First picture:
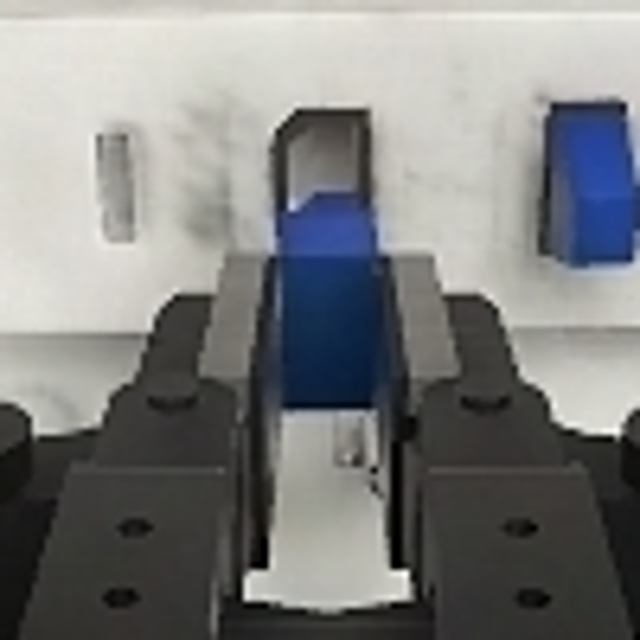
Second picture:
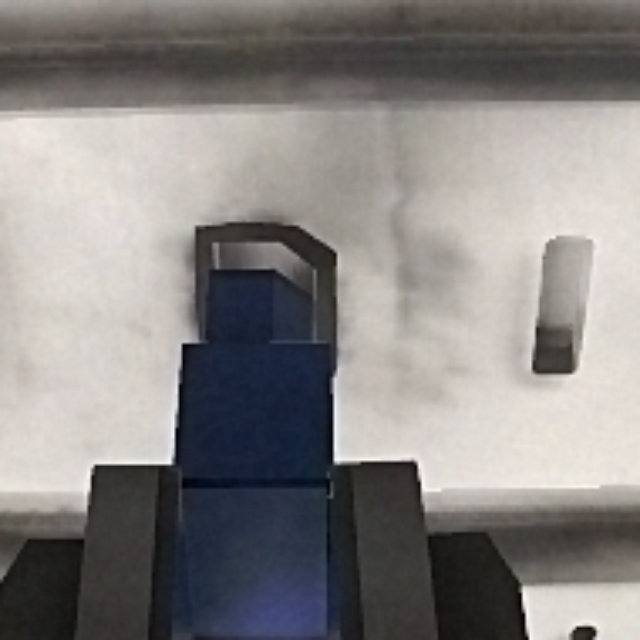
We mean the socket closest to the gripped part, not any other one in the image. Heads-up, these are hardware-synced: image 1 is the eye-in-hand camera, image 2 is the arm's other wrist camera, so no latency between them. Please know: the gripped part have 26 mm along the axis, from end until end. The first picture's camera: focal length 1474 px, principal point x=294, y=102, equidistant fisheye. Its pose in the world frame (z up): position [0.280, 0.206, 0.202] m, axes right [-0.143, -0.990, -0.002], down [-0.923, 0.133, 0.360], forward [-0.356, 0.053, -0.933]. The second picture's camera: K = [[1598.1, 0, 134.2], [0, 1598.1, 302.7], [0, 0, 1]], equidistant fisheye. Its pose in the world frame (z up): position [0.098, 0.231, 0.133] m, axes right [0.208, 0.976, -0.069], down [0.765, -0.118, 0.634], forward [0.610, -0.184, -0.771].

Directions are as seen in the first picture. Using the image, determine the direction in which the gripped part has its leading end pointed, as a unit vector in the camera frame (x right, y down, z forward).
[-0.01, -0.30, 0.95]
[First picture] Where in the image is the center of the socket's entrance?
x=321, y=185
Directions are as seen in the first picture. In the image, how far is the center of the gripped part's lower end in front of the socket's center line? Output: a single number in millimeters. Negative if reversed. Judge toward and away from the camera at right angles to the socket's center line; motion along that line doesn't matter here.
-5.4
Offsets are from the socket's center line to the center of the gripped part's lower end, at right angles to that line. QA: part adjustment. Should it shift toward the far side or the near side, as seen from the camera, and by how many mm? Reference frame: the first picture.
Near side, 5.4 mm
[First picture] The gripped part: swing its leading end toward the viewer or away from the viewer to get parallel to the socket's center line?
toward
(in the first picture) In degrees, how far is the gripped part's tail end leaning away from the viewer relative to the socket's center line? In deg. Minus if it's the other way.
-4
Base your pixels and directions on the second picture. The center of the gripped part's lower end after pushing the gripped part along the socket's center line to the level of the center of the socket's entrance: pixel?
x=263, y=273
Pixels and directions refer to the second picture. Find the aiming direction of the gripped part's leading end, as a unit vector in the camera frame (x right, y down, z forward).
[0.08, -0.68, 0.73]
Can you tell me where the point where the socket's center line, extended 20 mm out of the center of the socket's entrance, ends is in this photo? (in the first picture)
x=324, y=250
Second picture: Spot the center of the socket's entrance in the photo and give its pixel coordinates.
x=266, y=317
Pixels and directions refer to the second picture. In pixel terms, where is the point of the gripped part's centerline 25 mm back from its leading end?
x=256, y=563
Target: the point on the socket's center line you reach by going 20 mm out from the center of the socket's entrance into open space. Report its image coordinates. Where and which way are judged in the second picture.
x=264, y=464
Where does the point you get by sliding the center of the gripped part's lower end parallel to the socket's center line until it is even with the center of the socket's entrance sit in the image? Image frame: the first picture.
x=322, y=220
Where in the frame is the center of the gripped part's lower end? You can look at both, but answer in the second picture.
x=263, y=341
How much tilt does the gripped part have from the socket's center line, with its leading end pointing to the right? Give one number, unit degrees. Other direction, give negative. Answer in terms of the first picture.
-1
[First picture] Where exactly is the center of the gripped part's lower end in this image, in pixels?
x=323, y=252
